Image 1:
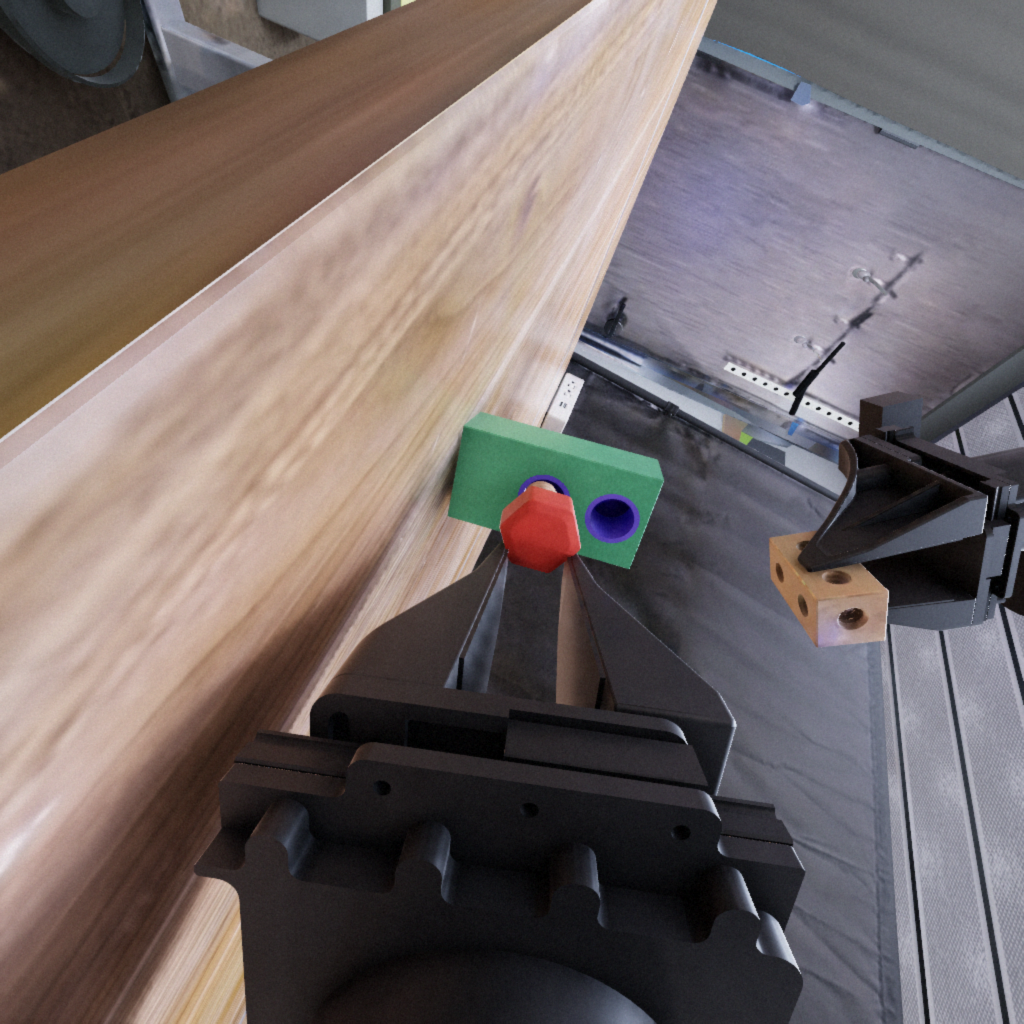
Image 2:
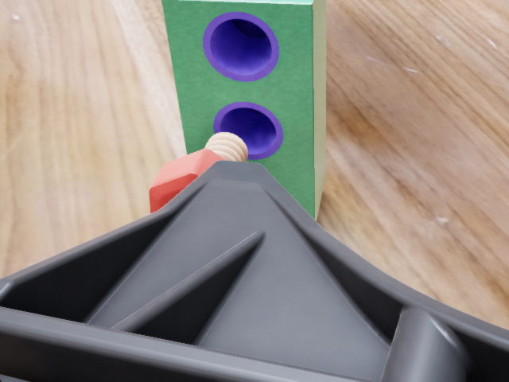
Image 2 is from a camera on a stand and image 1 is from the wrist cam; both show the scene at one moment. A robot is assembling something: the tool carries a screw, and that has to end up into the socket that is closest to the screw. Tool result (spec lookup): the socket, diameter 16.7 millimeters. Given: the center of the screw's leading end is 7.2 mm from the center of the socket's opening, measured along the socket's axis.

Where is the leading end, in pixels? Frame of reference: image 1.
(540, 495)
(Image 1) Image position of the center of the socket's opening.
(543, 499)
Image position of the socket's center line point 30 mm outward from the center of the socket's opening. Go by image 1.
(532, 533)
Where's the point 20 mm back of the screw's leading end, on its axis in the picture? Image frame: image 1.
(540, 518)
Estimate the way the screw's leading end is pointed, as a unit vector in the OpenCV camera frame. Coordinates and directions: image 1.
[0.06, -0.42, 0.90]
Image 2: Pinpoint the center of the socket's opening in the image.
(248, 131)
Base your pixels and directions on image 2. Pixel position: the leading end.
(228, 149)
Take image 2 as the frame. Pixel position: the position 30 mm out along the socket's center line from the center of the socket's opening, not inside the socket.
(223, 200)
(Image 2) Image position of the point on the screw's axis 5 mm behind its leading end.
(223, 158)
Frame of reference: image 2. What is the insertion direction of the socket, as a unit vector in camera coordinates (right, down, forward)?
[0.21, -0.65, 0.73]
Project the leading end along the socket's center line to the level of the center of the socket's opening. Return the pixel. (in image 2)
(233, 134)
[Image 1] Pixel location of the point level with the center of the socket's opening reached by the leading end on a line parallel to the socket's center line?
(543, 488)
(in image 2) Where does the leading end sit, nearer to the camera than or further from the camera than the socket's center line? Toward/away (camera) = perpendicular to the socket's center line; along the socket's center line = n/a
further
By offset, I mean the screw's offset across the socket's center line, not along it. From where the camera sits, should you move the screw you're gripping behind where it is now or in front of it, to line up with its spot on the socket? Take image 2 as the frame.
In front
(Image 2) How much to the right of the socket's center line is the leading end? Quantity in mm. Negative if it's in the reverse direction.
-3.6
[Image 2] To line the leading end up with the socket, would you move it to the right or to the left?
right
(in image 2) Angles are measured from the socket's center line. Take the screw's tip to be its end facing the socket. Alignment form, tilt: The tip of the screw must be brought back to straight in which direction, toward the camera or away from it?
The tip must be brought back 7° toward the camera.
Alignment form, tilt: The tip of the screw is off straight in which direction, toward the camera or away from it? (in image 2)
The tip is off straight by 7° away from the camera.
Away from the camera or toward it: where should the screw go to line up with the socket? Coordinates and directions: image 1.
Away from it
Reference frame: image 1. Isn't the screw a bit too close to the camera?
Yes
